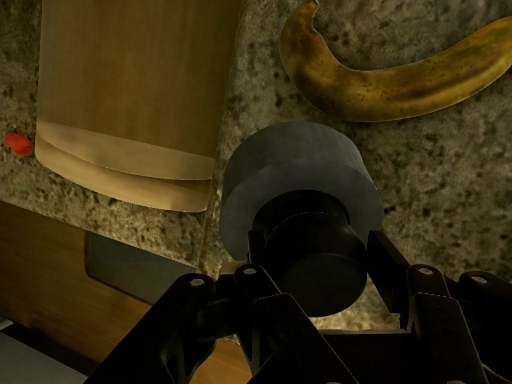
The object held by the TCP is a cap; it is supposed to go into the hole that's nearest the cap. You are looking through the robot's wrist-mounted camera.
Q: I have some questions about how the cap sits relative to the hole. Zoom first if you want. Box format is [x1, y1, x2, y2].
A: [230, 120, 420, 310]
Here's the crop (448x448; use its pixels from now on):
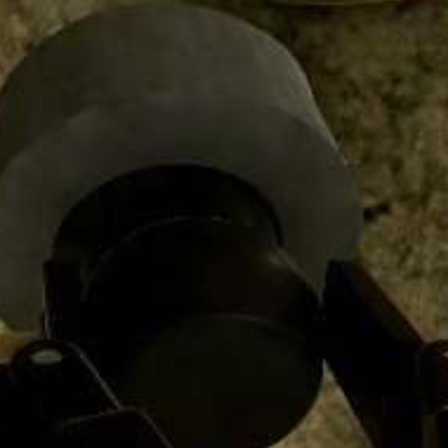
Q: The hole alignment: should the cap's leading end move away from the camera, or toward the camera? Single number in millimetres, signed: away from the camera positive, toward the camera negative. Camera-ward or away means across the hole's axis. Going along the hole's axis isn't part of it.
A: 0
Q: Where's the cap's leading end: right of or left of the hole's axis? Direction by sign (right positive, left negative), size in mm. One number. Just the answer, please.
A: 3
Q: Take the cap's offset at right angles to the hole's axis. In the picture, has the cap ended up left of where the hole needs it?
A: No
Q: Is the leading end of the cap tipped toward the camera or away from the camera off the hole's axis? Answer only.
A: Away
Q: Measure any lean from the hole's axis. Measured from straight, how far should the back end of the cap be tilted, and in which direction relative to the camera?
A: 6°, away from the camera
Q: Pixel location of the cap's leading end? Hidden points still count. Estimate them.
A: (178, 264)
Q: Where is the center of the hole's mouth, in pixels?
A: (166, 257)
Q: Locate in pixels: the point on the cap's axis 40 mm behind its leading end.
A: (208, 386)
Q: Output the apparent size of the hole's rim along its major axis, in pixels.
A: 233 px
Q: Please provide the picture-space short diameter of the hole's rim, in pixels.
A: 168 px
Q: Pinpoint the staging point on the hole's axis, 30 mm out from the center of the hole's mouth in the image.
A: (184, 352)
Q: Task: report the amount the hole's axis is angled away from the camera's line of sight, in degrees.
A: 44 degrees
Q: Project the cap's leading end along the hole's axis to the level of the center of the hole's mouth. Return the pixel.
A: (176, 254)
